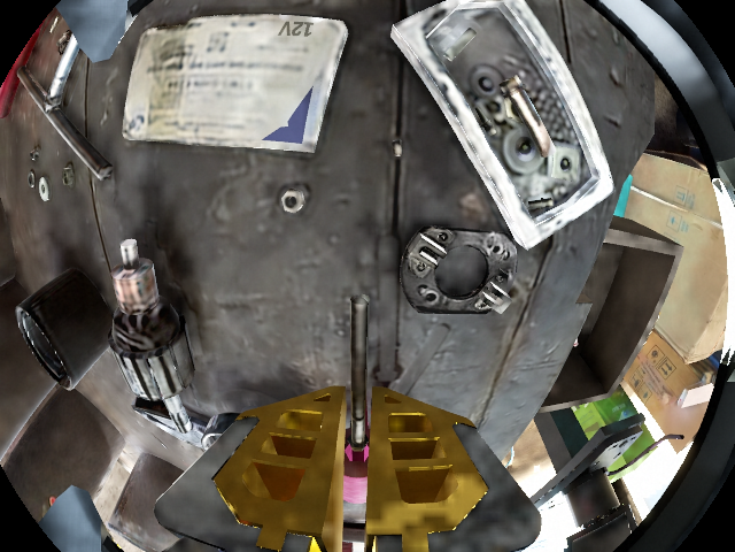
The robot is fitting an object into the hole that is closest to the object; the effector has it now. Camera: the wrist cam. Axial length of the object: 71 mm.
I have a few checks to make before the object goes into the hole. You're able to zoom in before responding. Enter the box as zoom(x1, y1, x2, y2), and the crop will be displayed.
zoom(290, 400, 410, 520)
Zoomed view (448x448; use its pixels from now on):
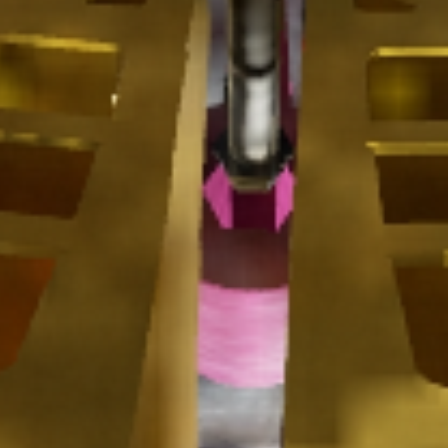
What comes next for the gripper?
It's lined up and straight, so guide it straight in.
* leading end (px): x=253, y=167
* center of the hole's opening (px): x=252, y=191
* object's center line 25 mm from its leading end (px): x=254, y=37
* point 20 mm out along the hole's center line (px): x=253, y=97
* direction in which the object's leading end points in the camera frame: [-0.03, 0.89, 0.45]
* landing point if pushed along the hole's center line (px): x=252, y=188
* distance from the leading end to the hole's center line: 0.3 mm
